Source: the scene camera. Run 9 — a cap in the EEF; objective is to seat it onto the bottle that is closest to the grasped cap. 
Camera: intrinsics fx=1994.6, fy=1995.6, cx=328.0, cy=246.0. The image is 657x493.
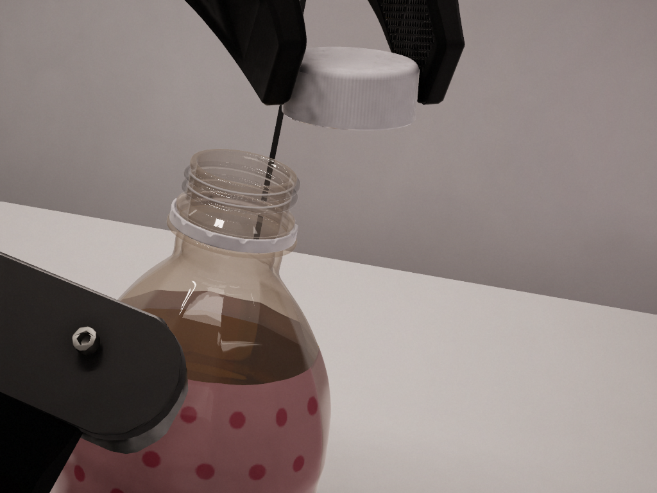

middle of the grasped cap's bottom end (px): (348, 114)
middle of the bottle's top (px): (245, 167)
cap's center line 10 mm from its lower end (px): (351, 71)
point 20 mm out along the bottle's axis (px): (260, 84)
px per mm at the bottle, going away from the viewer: 1.4
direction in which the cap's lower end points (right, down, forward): [-0.06, 0.96, 0.29]
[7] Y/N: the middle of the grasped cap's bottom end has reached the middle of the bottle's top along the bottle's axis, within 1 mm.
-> no
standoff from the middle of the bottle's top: 18.0 mm
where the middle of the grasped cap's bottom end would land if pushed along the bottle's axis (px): (333, 189)
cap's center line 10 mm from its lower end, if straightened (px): (357, 72)
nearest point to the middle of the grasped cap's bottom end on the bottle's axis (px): (259, 92)
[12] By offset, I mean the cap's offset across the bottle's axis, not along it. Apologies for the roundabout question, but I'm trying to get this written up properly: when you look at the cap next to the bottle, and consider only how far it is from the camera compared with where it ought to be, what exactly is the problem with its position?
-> It's too close to the camera
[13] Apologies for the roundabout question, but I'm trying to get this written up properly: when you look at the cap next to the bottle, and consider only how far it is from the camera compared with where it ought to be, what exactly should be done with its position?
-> Move it farther from the camera
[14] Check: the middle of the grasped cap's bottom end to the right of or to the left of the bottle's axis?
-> right
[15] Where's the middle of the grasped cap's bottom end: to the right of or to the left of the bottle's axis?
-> right
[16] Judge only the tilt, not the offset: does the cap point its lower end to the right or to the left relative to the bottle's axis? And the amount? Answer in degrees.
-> right, 8°
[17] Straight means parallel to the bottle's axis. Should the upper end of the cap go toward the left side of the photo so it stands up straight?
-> No
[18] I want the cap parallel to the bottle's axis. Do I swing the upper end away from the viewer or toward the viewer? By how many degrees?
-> toward, 4°
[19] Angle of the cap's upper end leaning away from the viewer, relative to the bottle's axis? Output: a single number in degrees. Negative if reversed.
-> 4
